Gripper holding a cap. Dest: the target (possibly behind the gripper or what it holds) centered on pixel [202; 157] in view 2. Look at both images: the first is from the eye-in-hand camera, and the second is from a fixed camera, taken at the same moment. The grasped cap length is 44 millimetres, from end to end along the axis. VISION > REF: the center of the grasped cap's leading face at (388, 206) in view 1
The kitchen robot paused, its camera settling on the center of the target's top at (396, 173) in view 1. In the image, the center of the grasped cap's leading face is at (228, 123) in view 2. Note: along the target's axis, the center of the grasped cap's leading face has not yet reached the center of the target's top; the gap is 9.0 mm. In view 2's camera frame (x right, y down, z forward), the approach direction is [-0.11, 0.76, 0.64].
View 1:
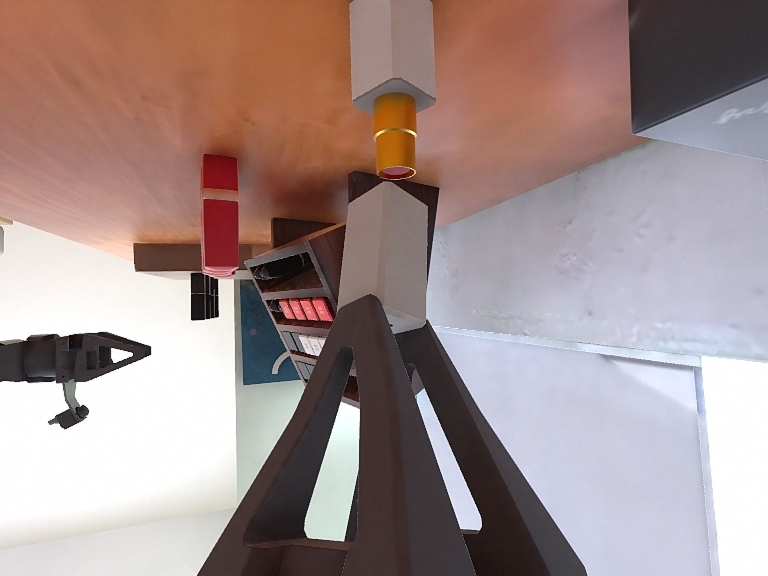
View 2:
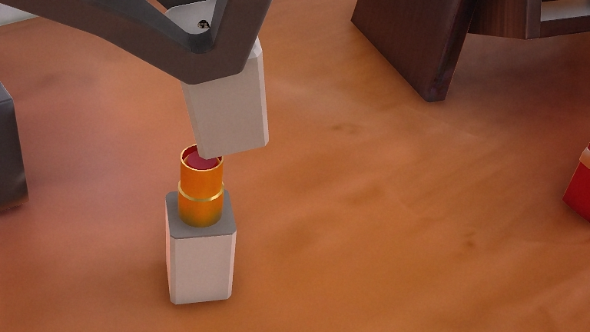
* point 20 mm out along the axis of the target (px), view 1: (398, 233)
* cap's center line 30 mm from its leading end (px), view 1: (383, 284)
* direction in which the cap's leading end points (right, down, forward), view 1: [0.06, -0.92, 0.39]
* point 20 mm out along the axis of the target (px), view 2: (203, 103)
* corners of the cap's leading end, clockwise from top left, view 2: (187, 103), (254, 88), (270, 145), (200, 160)
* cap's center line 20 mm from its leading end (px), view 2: (221, 85)
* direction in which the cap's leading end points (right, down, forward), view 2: [0.01, 0.49, 0.87]
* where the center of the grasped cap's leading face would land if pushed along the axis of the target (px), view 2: (226, 146)
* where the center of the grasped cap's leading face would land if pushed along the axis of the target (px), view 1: (387, 181)
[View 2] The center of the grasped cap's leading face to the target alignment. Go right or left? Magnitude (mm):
left, 7.5 mm
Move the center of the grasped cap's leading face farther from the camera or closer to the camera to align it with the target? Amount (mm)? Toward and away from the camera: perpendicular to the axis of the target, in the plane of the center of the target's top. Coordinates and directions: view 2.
closer, 5.8 mm
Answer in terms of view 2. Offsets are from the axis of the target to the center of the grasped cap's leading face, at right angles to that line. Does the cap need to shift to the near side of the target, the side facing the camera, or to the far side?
near
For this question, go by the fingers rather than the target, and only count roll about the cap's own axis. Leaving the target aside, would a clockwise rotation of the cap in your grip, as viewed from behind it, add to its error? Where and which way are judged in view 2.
No
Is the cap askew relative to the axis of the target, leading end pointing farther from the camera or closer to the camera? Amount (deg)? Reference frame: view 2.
farther, 20°
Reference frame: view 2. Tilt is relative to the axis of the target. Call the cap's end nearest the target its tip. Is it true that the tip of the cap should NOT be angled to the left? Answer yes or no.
no
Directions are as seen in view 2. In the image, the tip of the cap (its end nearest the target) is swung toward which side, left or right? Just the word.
right
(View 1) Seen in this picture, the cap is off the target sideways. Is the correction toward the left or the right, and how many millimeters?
Toward the right, 3.2 mm
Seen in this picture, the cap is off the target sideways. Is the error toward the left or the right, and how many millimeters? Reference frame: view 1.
Toward the left, 3.2 mm
